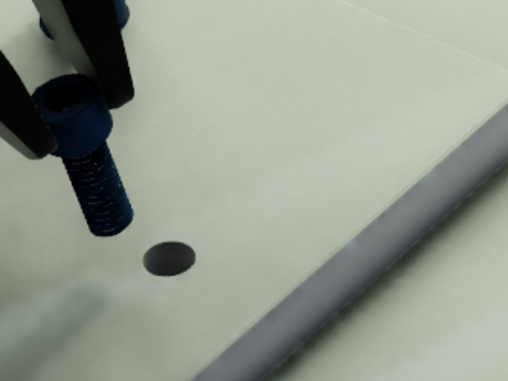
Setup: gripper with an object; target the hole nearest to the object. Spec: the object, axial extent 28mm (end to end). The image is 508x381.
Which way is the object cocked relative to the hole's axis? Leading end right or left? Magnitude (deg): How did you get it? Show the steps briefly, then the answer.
Leading end at (112, 222)
20 mm back along its center line: (77, 134)
If it were straight, that would be at (98, 131)
The difference has a component of 21.1 px left
At about 6.01 px/mm, that's 21.1 / 6.01 = 3.5 mm
Its top leans asin(3.5 / 20) = 10° that way, so its leading end points right
Final answer: right, 10 degrees
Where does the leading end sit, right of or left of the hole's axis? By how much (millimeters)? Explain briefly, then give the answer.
Leading end at (112, 222), hole at (168, 258)
Gap along the axis ≈ 9.6 mm
Pushed straight in, it lands at (118, 264)
Its miss has a component of 50.9 px left
Scale that way ≈ 5.82 px/mm
Offset = 50.9 / 5.82 = 8.7 mm
Final answer: left, 8.7 mm
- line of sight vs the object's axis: 52 degrees
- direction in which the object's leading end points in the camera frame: [0.24, 0.74, 0.63]
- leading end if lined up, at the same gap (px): (163, 216)
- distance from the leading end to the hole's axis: 8.8 mm
